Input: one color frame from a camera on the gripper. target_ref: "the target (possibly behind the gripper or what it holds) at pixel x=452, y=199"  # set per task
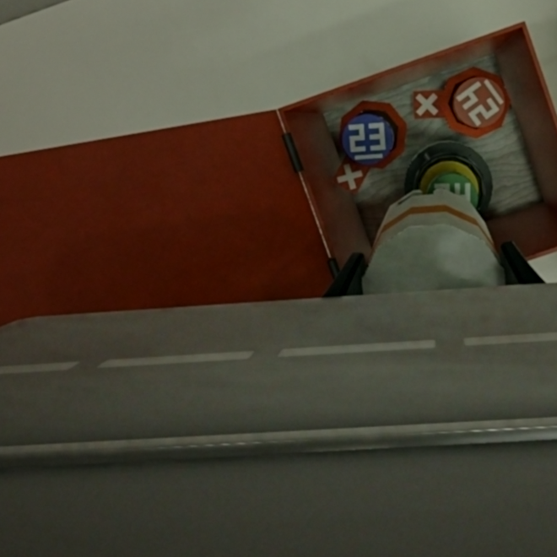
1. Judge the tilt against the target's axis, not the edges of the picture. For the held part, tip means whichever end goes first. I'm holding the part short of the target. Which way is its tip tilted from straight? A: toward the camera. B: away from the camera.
A
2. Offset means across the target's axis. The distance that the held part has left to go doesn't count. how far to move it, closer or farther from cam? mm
closer, 16.7 mm
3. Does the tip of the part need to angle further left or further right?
Further left
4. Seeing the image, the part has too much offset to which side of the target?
The left
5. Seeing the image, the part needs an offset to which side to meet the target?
The right
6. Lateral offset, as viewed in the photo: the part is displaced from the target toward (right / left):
Left
